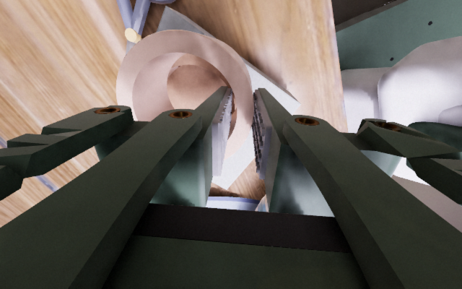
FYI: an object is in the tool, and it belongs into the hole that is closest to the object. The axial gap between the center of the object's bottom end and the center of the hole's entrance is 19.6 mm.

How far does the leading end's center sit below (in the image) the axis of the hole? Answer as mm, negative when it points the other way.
-21.7
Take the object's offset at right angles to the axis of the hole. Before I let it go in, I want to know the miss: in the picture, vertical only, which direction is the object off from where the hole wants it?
Up
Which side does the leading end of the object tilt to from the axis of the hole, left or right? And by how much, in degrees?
0°
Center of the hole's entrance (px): (193, 110)
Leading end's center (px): (203, 92)
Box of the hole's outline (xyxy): [152, 64, 235, 146]
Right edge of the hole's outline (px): (235, 111)
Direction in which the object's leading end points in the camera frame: [0.08, -0.48, 0.88]
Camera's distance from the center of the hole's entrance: 18.1 cm
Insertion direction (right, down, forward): [0.07, -0.48, 0.88]
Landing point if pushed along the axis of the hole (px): (207, 87)
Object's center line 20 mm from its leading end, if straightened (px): (197, 98)
